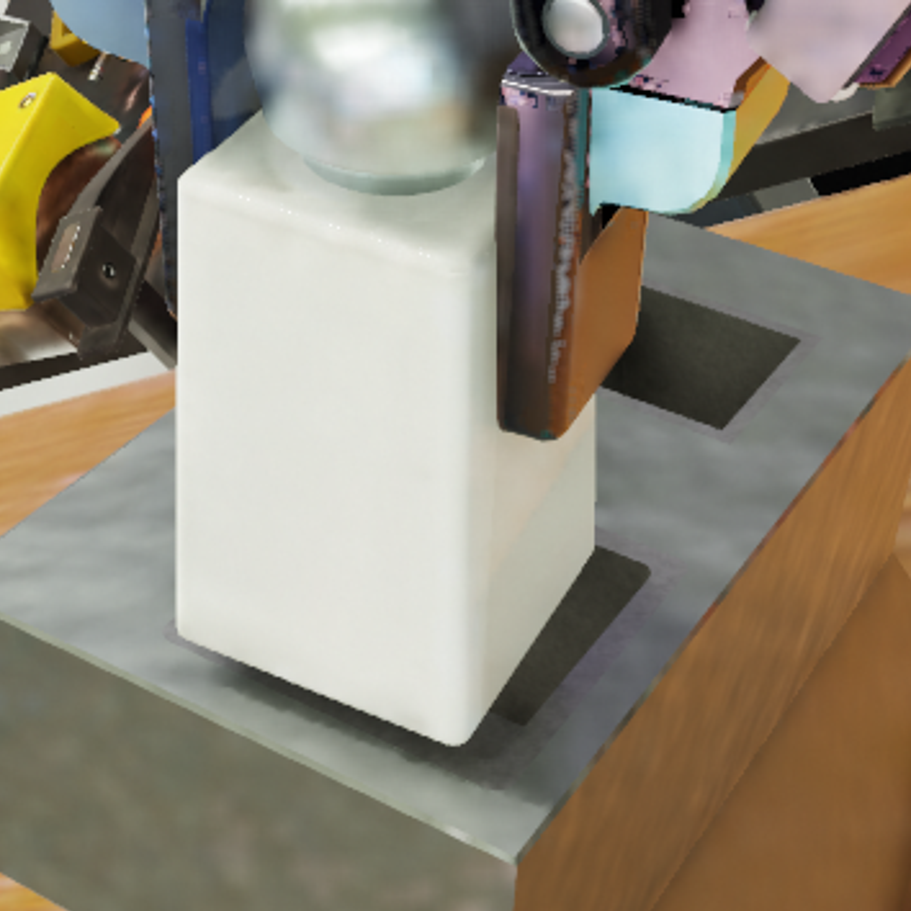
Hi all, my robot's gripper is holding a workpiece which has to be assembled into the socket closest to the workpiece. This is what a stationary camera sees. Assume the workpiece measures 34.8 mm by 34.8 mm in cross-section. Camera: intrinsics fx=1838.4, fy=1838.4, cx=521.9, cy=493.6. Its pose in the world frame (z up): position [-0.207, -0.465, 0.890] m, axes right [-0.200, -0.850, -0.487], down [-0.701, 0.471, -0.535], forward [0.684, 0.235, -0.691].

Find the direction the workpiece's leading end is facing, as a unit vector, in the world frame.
[-0.06, 0.55, -0.83]

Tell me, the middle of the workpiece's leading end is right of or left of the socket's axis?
left

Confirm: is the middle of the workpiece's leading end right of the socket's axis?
no

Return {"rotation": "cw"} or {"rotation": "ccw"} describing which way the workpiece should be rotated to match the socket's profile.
{"rotation": "cw"}

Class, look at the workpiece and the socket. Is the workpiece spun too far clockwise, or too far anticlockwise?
anticlockwise

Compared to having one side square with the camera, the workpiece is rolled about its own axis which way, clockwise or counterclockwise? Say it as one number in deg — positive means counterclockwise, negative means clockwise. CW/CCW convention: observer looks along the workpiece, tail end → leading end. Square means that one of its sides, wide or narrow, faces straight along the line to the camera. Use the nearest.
-28.3

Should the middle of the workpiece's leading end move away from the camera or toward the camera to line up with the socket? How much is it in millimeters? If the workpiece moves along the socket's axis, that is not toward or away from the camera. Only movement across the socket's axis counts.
5.7 mm away

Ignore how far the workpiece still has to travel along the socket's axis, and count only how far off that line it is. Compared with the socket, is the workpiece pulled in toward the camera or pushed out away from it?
Pulled in

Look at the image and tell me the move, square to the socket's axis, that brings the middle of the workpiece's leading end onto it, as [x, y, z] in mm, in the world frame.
[4.7, -4.3, -3.8]

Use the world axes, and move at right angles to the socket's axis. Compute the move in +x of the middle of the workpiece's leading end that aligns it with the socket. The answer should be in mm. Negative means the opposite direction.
4.7

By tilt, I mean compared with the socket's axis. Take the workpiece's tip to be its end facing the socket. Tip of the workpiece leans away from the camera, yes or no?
Yes

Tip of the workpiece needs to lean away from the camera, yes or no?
No

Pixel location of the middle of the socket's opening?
(433, 598)

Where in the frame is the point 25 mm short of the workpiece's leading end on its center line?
(392, 416)

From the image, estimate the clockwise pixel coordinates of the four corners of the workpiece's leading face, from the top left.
(333, 453), (598, 547), (461, 754), (171, 638)

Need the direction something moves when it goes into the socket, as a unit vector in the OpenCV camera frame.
[-0.06, 0.80, 0.60]

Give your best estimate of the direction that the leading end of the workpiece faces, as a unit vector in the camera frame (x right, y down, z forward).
[-0.05, 0.75, 0.66]

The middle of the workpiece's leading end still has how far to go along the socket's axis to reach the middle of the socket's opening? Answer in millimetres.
5.7 mm

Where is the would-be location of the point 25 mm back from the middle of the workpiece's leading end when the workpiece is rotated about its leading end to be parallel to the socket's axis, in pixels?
(396, 405)

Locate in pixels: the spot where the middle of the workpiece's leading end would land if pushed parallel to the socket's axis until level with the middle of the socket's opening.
(391, 630)
